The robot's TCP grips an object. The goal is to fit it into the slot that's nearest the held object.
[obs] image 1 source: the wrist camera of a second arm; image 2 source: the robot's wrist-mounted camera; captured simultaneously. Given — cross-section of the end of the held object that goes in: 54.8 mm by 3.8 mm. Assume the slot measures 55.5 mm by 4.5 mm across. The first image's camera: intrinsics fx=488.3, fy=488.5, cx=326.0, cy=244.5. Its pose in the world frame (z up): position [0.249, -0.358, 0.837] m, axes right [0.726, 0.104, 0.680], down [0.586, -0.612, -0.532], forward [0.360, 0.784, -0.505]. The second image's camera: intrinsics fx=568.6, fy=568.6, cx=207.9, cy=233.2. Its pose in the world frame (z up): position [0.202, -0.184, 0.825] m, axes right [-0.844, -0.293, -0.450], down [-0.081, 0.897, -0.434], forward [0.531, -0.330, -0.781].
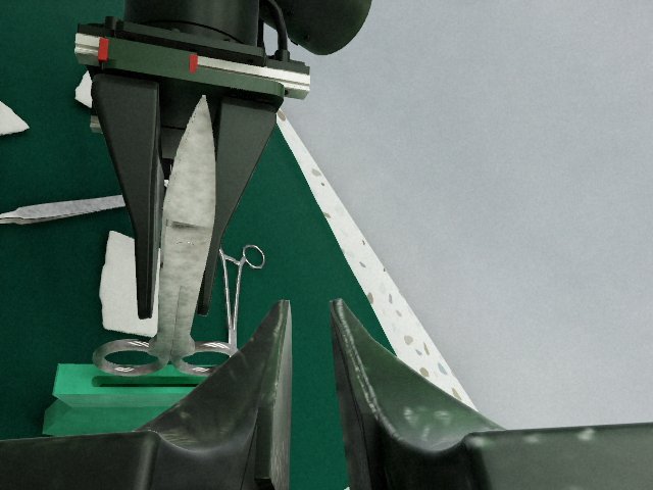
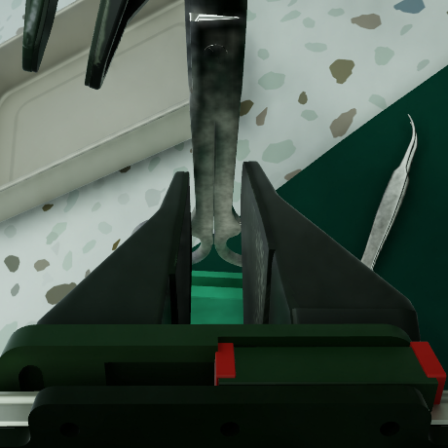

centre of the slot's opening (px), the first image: (162, 381)
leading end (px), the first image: (168, 372)
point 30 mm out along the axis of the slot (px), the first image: (159, 367)
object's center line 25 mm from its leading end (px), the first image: (171, 347)
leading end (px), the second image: (213, 265)
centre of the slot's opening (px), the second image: (218, 282)
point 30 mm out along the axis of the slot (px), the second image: (225, 224)
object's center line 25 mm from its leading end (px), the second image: (213, 224)
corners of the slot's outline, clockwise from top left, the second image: (143, 273), (293, 281), (294, 290), (141, 283)
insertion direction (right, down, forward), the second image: [-0.06, 0.69, 0.72]
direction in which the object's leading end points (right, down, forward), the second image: [0.01, 0.55, 0.84]
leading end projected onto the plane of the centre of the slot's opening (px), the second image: (211, 285)
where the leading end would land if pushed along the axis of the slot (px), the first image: (168, 377)

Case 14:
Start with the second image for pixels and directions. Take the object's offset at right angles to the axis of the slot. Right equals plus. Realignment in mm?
2 mm

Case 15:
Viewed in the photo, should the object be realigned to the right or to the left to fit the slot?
Right

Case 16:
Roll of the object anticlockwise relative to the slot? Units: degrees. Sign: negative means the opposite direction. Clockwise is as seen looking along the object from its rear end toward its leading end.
1

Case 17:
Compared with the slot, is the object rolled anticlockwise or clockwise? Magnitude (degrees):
1 degree anticlockwise

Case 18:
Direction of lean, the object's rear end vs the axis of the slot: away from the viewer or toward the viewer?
toward

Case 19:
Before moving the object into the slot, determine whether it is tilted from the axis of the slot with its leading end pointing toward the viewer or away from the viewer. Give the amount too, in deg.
11 degrees away

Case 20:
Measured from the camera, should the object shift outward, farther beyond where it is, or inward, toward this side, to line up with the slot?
Outward

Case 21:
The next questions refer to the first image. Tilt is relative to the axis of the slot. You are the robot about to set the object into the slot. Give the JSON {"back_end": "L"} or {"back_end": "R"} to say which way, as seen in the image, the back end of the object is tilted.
{"back_end": "R"}

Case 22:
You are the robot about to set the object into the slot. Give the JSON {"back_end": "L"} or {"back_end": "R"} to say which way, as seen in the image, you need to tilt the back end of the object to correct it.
{"back_end": "L"}
